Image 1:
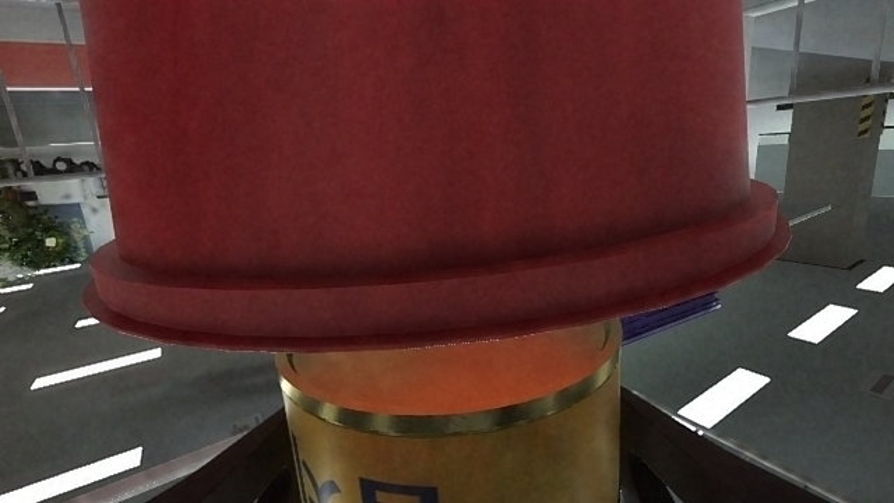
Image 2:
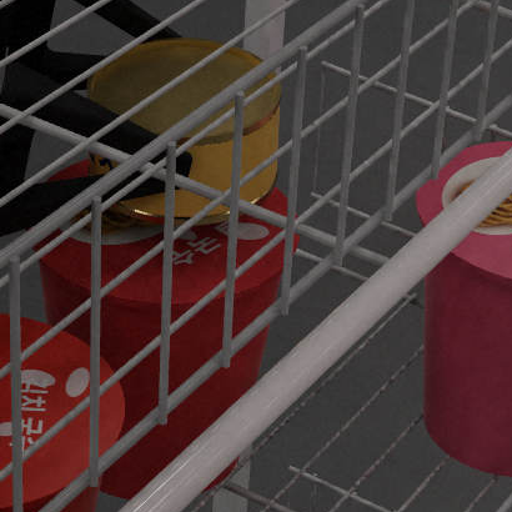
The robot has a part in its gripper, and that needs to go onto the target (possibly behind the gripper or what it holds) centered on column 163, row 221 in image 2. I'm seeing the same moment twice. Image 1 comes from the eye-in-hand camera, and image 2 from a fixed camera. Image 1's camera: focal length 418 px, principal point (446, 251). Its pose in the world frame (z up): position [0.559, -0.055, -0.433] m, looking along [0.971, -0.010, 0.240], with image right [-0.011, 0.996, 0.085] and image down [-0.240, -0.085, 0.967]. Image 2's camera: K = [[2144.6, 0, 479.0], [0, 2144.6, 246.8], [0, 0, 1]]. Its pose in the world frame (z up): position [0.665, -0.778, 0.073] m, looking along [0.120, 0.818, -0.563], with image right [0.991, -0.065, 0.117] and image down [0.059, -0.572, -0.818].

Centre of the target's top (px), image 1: (437, 220)
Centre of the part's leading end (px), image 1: (447, 318)
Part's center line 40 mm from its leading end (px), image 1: (459, 468)
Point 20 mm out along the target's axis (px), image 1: (446, 313)
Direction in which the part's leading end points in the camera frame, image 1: [-0.08, -0.97, -0.21]
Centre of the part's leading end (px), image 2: (183, 172)
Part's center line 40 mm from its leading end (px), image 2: (184, 85)
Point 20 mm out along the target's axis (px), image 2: (165, 179)
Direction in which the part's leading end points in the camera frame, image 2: [-0.09, 0.81, 0.57]
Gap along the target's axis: 24 mm
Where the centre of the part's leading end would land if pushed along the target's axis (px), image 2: (181, 222)
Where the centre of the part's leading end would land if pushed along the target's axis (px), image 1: (437, 214)

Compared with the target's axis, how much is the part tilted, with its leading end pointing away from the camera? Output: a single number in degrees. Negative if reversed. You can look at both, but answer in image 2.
0

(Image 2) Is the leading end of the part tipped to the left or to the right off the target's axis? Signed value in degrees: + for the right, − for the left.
2

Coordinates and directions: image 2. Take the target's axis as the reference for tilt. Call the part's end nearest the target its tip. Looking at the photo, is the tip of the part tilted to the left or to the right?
To the right.

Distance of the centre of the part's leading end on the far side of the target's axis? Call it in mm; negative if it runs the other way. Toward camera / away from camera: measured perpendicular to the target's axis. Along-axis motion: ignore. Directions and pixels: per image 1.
7
